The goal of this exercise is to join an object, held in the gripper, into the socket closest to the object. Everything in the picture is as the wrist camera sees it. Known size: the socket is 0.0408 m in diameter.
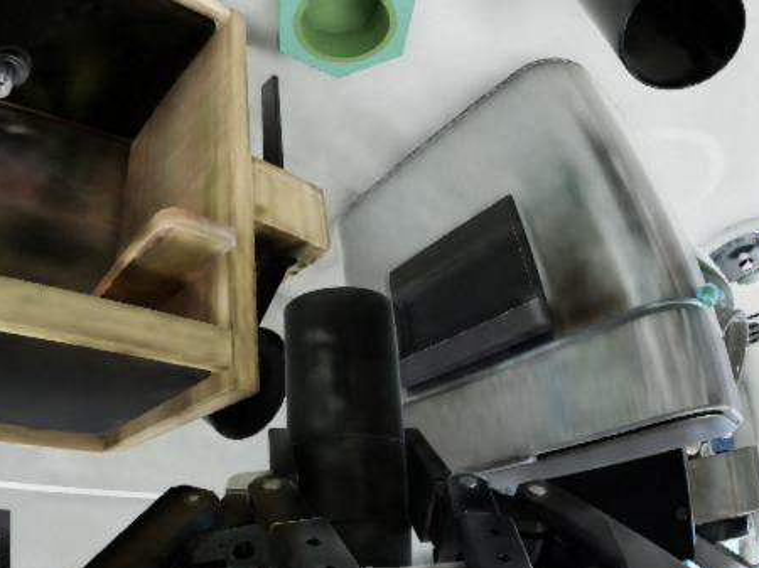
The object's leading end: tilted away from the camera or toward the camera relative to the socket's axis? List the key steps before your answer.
If it were straight, the object would be seen about 64° from end-on
It's seen about 67° from end-on
Its rear end leans 67 - 64 = 3° away from the camera, so its leading end points toward the camera
Answer: Toward
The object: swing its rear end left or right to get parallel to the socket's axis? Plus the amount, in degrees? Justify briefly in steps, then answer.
Leading end at (338, 310)
50 mm back along its center line: (346, 456)
If it were straight, that would be at (351, 455)
The difference has a component of 6.0 px left
At about 3.17 px/mm, that's 6.0 / 3.17 = 1.9 mm
Its rear end leans asin(1.9 / 50) = 2° that way, so its leading end points right
Answer: 2 degrees right
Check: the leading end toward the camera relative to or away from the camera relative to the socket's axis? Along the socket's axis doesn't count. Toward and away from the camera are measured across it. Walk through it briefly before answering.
Leading end at (338, 310), socket at (345, 24)
Gap along the axis ≈ 135.3 mm
Pushed straight in, it lands at (305, 68)
Its miss has a component of 36.9 px away from the camera
Scale that way ≈ 1.65 px/mm
Offset = 36.9 / 1.65 = 22.4 mm
Answer: Away
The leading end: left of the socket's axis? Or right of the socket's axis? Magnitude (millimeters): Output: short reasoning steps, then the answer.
Leading end at (338, 310), socket at (345, 24)
Gap along the axis ≈ 135.3 mm
Pushed straight in, it lands at (305, 68)
Its miss has a component of 49.4 px left
Scale that way ≈ 2.13 px/mm
Offset = 49.4 / 2.13 = 23.2 mm
Answer: 23.2 mm left
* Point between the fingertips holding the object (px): (341, 453)
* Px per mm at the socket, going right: 2.2
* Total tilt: 3 degrees
